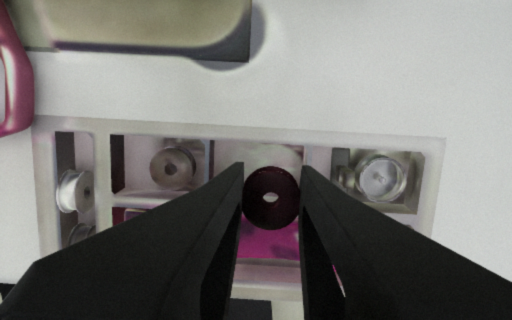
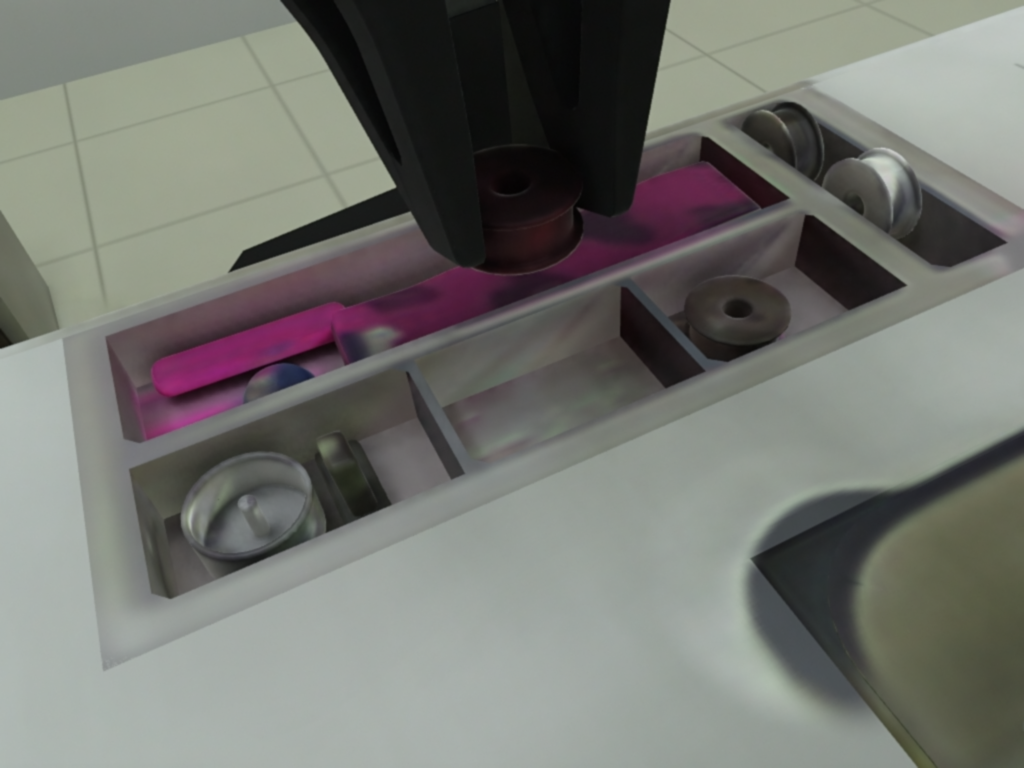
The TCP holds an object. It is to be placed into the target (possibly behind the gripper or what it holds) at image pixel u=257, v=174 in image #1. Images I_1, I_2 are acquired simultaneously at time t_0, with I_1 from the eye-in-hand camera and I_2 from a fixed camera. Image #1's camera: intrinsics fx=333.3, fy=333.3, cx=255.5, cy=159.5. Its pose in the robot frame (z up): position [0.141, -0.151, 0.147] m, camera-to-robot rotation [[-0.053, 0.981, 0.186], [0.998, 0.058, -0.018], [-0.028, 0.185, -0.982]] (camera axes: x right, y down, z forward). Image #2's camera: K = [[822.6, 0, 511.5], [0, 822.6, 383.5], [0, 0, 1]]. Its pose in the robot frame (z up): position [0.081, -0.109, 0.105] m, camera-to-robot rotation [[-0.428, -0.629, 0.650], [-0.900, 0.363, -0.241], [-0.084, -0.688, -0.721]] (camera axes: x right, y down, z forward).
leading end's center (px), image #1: (270, 194)
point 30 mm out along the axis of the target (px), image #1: (255, 193)
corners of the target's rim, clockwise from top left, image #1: (209, 139), (308, 145), (303, 208), (207, 202)
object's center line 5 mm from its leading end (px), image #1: (270, 198)
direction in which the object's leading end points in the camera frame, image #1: [0.03, -0.18, 0.98]
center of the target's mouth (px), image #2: (555, 365)
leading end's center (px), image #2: (514, 231)
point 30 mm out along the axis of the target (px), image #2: (547, 227)
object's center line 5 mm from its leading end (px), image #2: (512, 203)
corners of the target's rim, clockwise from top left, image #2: (413, 359), (621, 280), (706, 371), (476, 469)
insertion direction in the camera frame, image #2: [0.08, 0.69, 0.72]
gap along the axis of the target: 31.8 mm
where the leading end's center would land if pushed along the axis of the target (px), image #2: (529, 378)
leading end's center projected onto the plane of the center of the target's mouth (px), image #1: (269, 174)
